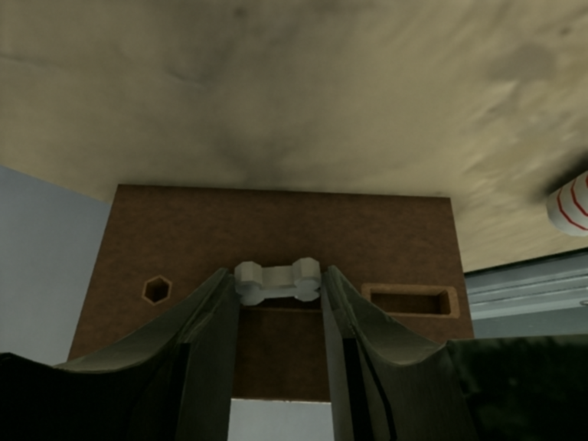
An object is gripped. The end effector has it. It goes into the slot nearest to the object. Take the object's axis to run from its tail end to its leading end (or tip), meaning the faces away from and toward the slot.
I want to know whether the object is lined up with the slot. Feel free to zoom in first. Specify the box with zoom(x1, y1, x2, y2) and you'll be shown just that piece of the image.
zoom(210, 210, 370, 370)
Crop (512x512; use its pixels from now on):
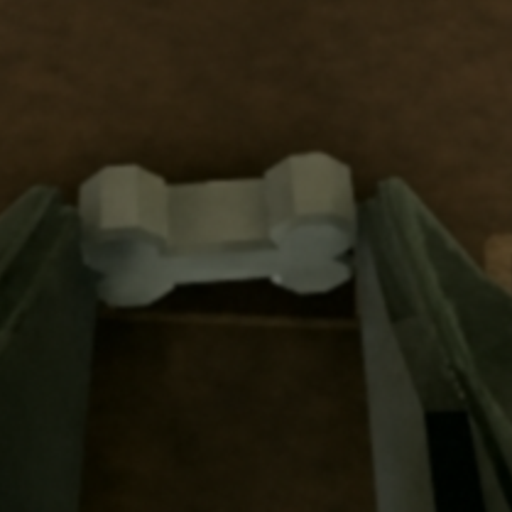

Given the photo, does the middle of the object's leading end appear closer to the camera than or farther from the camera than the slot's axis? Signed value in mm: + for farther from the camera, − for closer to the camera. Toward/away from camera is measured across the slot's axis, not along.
-0.6

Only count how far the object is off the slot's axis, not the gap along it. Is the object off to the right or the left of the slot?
It's off to the left.

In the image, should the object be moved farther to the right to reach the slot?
Yes

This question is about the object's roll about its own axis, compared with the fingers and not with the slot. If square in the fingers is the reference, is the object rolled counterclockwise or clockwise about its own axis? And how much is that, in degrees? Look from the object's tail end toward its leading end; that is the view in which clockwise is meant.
2 degrees counterclockwise

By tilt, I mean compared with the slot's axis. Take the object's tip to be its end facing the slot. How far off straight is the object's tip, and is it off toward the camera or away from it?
15°, toward the camera

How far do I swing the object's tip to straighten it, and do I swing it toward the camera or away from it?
15°, away from the camera

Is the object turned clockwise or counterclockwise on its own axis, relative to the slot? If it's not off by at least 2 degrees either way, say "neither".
counterclockwise

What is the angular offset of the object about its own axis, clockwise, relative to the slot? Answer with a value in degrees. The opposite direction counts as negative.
-6

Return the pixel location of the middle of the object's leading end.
[222, 266]

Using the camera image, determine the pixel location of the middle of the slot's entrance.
[235, 273]

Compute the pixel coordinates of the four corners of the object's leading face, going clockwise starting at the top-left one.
[106, 241], [332, 224], [341, 293], [105, 311]

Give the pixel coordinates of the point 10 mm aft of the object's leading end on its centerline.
[218, 224]

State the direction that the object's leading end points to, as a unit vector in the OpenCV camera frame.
[0.02, 0.66, 0.75]

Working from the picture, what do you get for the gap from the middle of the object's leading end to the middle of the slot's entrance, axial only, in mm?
5.2

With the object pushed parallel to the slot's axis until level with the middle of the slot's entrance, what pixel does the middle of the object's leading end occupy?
[222, 277]
